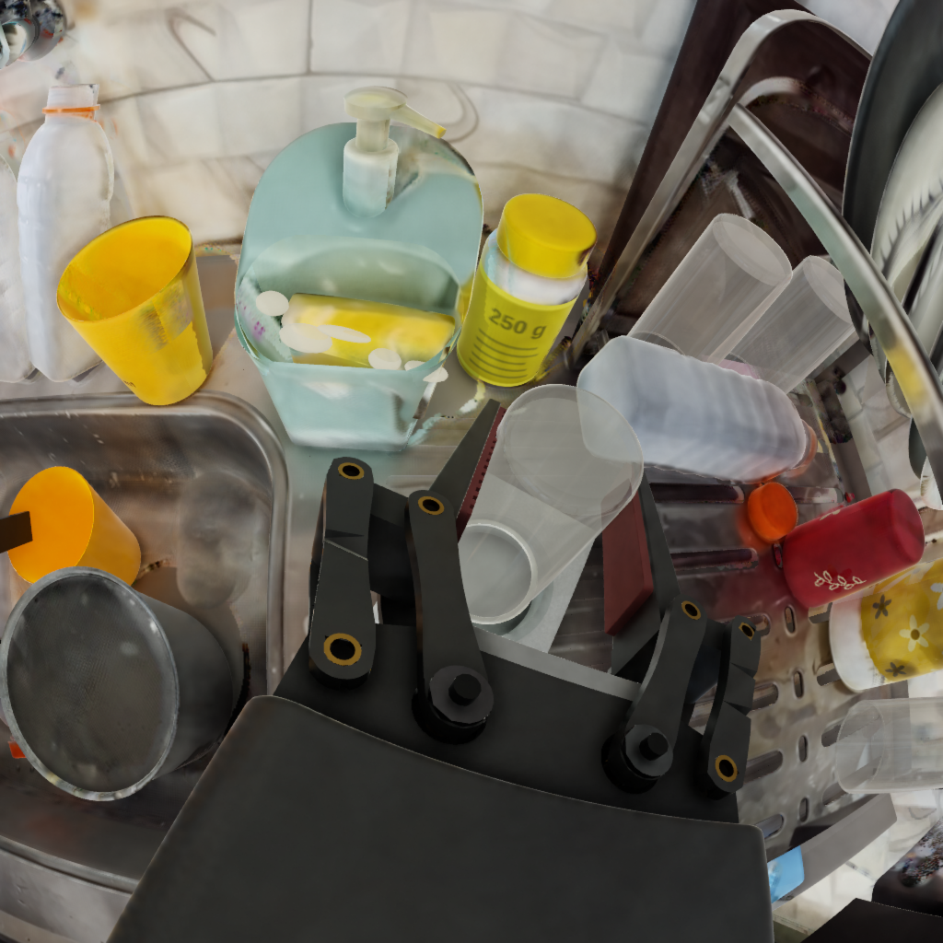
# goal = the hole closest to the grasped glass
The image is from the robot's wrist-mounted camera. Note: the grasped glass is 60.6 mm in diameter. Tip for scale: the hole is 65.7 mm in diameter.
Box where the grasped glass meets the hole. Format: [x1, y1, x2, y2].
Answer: [300, 350, 650, 700]
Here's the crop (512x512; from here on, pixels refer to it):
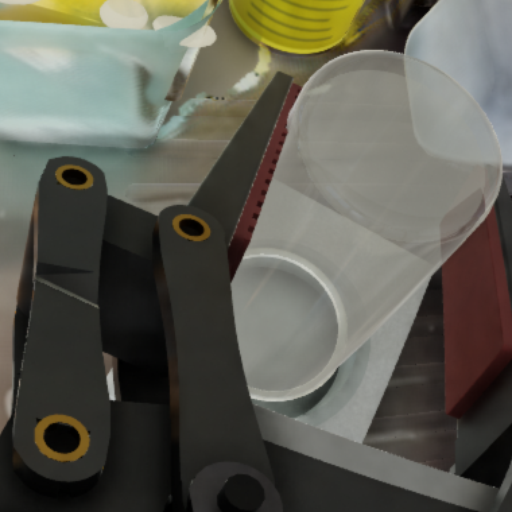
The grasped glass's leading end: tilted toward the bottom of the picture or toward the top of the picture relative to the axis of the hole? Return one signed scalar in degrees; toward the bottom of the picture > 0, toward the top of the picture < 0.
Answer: +6
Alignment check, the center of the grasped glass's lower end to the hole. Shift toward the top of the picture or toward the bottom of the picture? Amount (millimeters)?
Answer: down, 3 mm
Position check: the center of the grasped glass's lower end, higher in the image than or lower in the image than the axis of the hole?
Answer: higher
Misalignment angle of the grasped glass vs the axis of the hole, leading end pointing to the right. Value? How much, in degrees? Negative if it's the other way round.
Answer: -1
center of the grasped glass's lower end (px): (269,323)
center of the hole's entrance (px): (275,334)
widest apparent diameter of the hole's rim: 172 px
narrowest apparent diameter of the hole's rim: 163 px
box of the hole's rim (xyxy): [189, 252, 357, 420]
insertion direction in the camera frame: [-0.19, 0.40, 0.89]
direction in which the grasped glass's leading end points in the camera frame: [-0.21, 0.50, 0.84]
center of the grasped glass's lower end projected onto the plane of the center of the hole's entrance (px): (266,326)
